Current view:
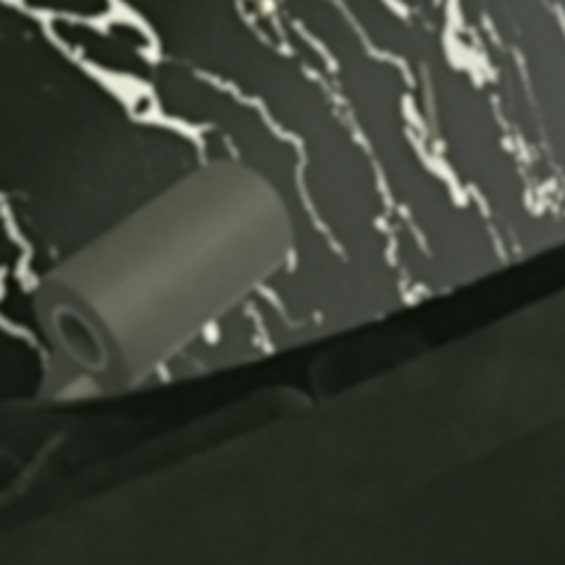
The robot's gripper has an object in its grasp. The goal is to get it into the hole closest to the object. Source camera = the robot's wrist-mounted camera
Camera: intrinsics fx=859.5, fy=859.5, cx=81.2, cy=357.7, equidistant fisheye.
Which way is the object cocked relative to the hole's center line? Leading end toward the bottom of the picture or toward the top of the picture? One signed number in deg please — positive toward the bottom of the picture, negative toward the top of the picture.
-1
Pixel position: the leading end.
x=93, y=386
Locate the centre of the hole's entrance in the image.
x=79, y=338
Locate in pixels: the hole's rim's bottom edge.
x=99, y=364
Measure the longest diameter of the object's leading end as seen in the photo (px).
33 px
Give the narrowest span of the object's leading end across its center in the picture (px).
13 px
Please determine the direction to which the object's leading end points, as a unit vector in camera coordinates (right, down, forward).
[0.72, -0.57, 0.40]
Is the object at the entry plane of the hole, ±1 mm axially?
No
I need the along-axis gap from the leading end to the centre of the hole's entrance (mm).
2.8 mm
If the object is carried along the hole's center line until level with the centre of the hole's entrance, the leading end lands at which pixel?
x=104, y=377
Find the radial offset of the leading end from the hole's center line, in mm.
8.5 mm
